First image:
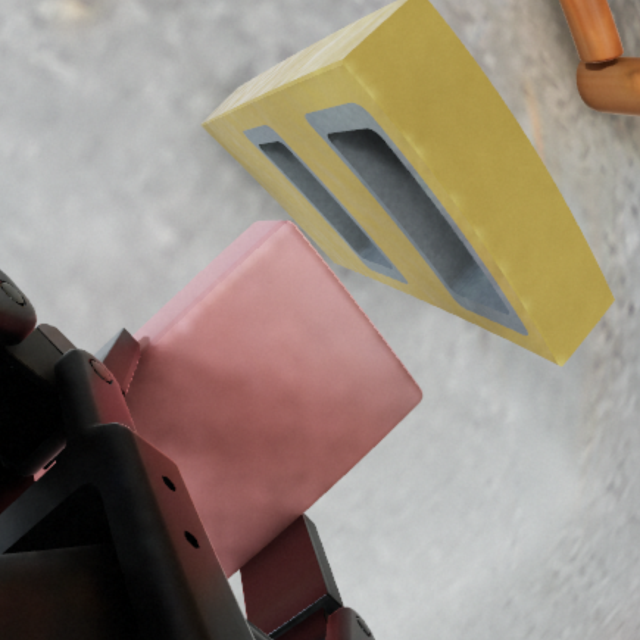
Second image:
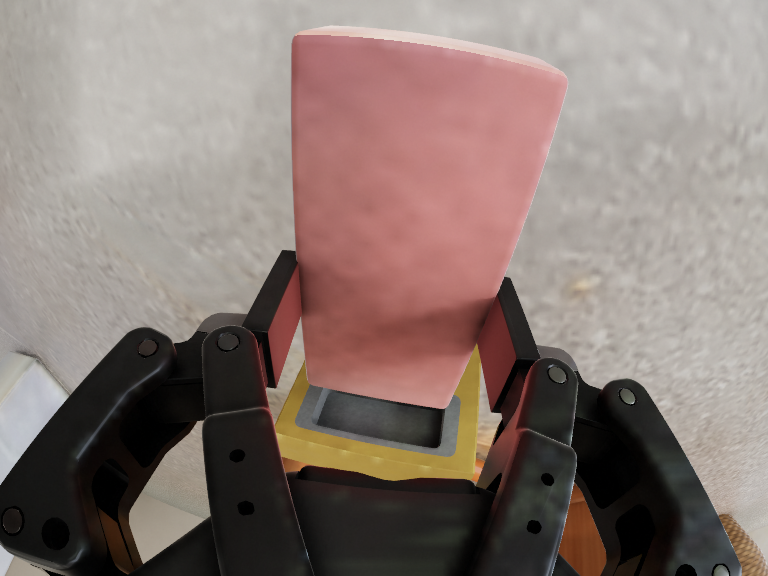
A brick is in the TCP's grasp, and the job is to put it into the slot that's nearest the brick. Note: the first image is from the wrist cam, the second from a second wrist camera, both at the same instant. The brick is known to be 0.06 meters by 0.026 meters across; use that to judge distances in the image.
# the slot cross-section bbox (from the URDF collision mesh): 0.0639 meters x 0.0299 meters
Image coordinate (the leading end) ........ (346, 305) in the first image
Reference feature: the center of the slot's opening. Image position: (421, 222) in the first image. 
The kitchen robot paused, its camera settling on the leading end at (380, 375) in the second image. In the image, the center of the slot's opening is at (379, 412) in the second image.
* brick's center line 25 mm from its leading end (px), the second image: (386, 339)
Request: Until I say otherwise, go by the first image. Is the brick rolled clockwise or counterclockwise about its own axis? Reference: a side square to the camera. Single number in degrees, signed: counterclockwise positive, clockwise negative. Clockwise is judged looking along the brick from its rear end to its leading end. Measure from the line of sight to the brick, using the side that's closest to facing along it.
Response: -22
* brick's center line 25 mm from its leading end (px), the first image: (276, 371)
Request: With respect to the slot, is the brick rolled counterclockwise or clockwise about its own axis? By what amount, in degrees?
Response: 3° counterclockwise
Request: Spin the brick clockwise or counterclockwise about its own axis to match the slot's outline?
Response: clockwise
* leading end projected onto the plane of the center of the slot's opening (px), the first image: (423, 223)
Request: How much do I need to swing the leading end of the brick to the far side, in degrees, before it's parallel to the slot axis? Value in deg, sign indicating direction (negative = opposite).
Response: -5
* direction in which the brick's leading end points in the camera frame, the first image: [0.73, -0.68, -0.05]
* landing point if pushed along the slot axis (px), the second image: (379, 413)
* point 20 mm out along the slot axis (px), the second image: (380, 388)
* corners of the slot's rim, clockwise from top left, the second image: (327, 377), (446, 399), (439, 449), (309, 423)
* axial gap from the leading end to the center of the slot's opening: 30.6 mm
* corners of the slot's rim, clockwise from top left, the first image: (323, 134), (373, 127), (513, 317), (453, 292)
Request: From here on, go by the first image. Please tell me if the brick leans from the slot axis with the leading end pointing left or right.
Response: right
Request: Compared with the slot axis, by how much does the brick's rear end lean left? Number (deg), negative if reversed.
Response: 3
